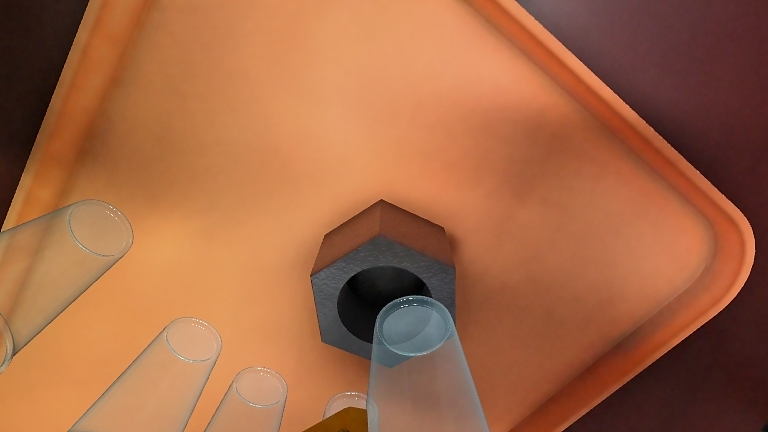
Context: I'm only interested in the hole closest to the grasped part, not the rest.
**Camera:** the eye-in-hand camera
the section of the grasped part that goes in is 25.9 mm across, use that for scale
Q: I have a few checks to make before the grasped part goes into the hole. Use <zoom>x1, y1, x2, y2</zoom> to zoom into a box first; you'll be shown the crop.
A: <zoom>270, 192, 510, 432</zoom>
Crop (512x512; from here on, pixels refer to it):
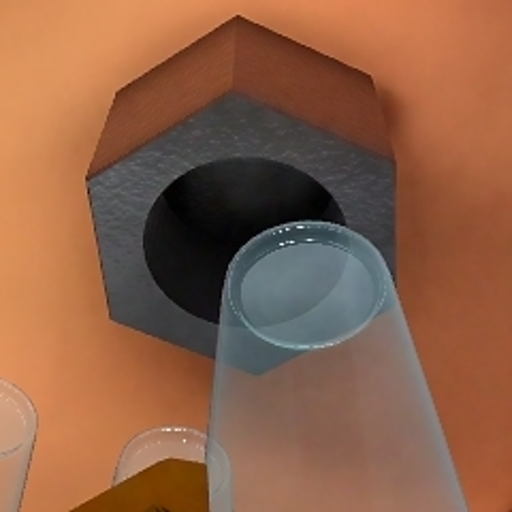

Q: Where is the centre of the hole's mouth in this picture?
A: (245, 246)

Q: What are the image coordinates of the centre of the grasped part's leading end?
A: (306, 287)

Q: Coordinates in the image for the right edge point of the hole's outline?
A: (349, 244)

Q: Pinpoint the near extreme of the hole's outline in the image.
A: (242, 156)

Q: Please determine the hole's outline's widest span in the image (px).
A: 206 px

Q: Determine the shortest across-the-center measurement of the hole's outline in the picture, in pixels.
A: 170 px

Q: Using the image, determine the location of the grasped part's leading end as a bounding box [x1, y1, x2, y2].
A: [222, 219, 390, 349]

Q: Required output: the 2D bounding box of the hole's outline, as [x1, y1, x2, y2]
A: [143, 157, 348, 327]

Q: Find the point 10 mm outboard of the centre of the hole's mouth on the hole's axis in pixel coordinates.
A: (244, 293)

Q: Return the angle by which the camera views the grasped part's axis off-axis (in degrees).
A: 42.1 degrees

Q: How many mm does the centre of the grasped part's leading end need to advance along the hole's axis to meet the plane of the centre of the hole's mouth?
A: 2.3 mm

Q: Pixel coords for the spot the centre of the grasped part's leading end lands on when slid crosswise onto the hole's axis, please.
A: (245, 256)

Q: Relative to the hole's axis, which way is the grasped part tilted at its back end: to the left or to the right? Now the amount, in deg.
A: Right, 1.4 degrees

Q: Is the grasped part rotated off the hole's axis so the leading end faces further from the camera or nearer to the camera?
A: Nearer

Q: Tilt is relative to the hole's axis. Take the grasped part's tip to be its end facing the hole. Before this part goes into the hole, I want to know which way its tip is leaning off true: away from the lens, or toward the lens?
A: Toward the lens

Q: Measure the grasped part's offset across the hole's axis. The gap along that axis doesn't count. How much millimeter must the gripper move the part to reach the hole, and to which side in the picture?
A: 8.4 mm to the left

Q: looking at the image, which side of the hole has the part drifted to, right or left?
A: right

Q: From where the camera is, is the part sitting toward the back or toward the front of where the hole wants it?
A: back

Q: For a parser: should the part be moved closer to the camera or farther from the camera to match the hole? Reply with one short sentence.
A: It should be moved closer to the camera.

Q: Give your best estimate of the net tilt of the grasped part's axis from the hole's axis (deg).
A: 3.3 degrees
